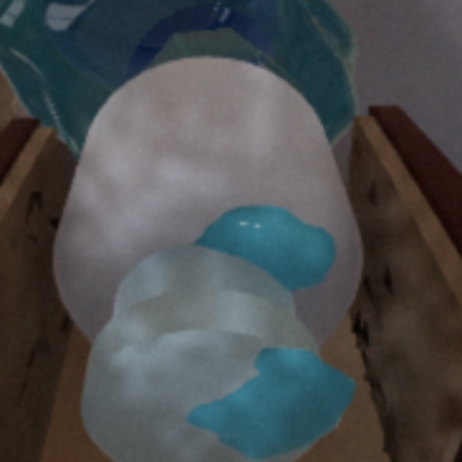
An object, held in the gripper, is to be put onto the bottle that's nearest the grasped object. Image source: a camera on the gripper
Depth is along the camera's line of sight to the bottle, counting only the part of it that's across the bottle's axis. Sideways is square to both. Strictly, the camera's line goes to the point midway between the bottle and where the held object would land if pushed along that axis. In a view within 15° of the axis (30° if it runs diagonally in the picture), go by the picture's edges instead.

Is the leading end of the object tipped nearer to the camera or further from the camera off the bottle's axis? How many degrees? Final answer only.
2° nearer

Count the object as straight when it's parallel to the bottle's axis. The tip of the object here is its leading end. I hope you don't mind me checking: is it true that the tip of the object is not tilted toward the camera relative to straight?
No

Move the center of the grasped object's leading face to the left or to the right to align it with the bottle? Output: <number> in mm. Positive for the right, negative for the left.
6

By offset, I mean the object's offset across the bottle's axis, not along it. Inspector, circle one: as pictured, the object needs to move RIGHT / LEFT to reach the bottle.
Right

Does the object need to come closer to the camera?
No.

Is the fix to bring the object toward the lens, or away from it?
Away from the lens, 3 mm.

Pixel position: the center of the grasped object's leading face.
(206, 175)

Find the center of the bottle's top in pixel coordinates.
(230, 129)

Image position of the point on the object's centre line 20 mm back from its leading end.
(208, 277)

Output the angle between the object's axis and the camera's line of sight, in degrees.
30

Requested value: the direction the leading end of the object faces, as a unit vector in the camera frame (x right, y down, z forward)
[-0.03, -0.60, 0.80]

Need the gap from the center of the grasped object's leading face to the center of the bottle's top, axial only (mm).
18

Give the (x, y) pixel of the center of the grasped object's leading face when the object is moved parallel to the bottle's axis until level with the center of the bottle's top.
(186, 131)
